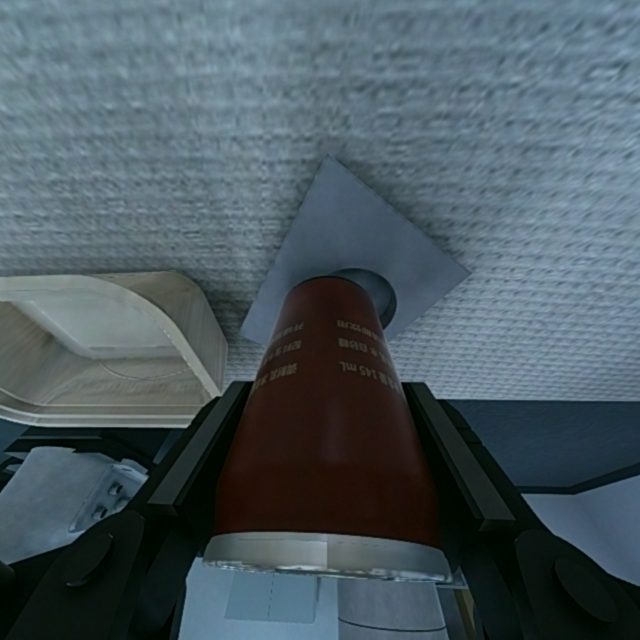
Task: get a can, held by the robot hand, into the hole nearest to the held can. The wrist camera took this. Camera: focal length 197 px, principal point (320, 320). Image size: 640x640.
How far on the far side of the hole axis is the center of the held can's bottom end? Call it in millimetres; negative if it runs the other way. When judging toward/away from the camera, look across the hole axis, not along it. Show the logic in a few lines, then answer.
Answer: Leading end at (327, 318), hole at (349, 311)
Gap along the axis ≈ 13.7 mm
Pushed straight in, it lands at (327, 304)
Its miss has a component of 8.3 px towards the camera
Scale that way ≈ 1.32 px/mm
Offset = 8.3 / 1.32 = 6.3 mm
Final answer: -6.3
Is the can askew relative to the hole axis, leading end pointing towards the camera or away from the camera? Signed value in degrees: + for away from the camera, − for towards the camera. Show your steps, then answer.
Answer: If it were straight, the can would be seen about 38° from end-on
It's seen about 36° from end-on
Its back end leans 38 - 36 = 2° towards the camera, so its leading end points away from the camera
Final answer: +2
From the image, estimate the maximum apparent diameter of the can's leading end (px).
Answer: 94 px
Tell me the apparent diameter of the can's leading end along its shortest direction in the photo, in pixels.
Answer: 76 px
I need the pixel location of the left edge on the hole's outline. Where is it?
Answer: (304, 315)
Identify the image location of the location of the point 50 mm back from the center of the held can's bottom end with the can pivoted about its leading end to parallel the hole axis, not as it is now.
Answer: (328, 404)
